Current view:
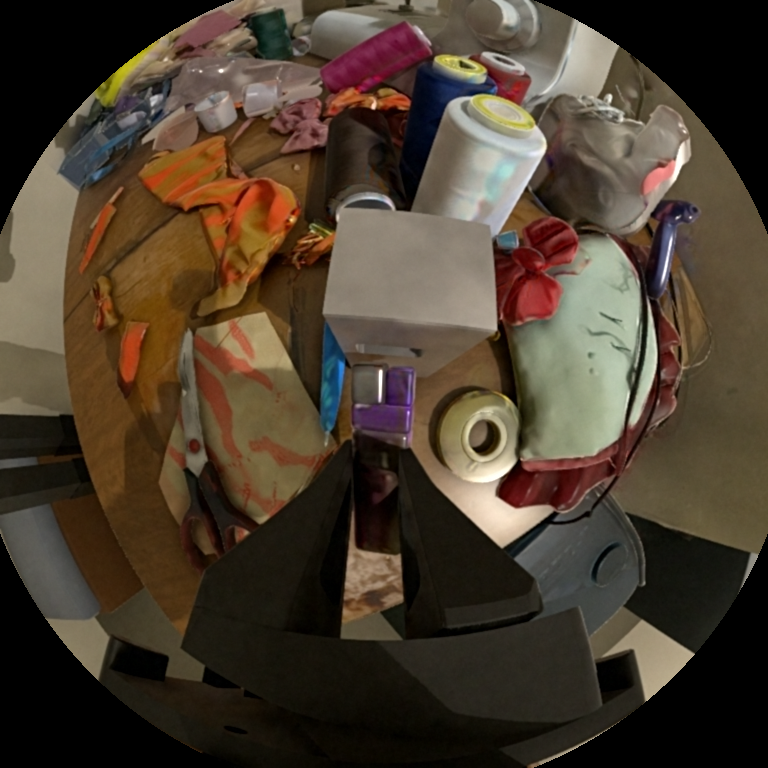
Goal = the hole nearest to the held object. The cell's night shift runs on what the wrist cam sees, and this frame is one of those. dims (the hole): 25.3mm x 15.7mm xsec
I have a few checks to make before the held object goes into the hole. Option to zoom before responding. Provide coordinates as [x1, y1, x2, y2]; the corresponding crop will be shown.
[230, 280, 570, 620]
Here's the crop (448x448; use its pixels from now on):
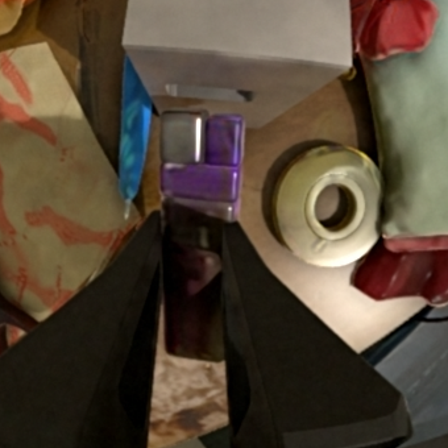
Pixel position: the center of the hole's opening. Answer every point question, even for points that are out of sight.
(211, 93)
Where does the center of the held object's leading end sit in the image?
(202, 110)
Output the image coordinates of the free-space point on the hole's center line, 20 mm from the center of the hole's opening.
(205, 164)
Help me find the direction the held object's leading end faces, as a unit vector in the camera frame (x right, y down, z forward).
[0.03, -0.99, -0.17]
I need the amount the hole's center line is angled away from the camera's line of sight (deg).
78°
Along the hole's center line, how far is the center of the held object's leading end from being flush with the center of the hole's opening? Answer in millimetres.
5.8 mm
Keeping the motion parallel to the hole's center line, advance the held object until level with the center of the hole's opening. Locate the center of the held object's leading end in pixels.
(204, 88)
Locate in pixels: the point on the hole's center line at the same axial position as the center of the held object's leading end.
(209, 113)
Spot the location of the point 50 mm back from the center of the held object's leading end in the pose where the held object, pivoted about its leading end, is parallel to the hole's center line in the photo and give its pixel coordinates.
(188, 293)
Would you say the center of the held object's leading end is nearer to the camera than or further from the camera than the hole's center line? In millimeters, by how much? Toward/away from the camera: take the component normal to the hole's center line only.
Nearer, 5.5 mm
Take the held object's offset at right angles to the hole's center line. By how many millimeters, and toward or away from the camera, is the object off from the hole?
5.5 mm toward the camera.
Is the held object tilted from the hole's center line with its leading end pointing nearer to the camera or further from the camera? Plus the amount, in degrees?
Nearer, 15°
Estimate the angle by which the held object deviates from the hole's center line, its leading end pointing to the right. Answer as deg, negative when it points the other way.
-3
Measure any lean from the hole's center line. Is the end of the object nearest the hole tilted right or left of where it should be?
left
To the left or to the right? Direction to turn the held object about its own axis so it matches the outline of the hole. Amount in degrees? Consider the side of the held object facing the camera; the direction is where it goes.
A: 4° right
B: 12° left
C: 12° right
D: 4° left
C
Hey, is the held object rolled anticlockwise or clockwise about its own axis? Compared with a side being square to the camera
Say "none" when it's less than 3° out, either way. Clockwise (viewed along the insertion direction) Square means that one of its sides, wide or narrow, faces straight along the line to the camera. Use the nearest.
Anticlockwise
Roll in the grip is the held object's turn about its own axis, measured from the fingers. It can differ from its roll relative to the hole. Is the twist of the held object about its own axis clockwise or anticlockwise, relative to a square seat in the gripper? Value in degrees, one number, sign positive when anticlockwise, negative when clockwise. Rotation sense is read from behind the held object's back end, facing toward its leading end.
+11
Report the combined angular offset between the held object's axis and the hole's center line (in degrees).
16°
